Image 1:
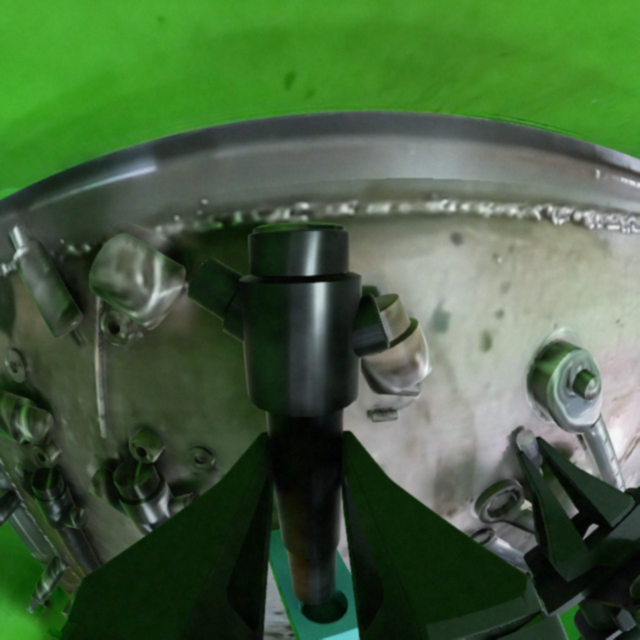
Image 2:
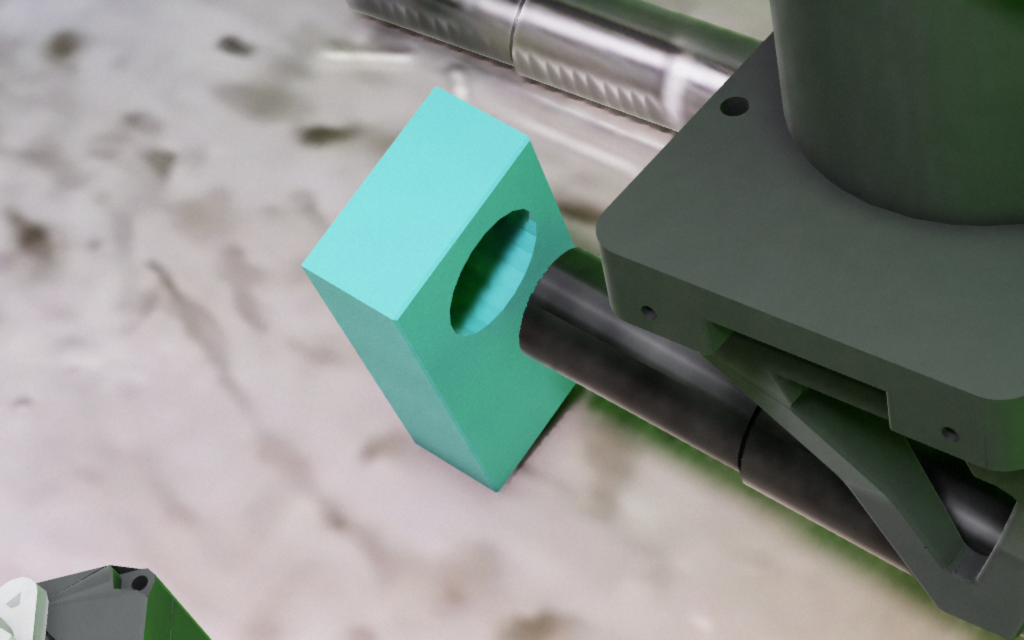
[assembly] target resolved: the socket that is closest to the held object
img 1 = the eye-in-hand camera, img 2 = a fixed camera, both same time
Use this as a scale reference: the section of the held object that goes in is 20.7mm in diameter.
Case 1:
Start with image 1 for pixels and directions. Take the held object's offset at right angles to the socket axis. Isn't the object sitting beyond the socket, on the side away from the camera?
Yes
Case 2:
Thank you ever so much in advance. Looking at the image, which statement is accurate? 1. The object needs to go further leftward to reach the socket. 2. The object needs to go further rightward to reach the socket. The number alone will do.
2
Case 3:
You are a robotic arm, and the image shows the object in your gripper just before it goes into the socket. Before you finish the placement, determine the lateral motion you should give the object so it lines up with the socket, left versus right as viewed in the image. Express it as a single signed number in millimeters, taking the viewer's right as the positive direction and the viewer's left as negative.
+4.7 mm
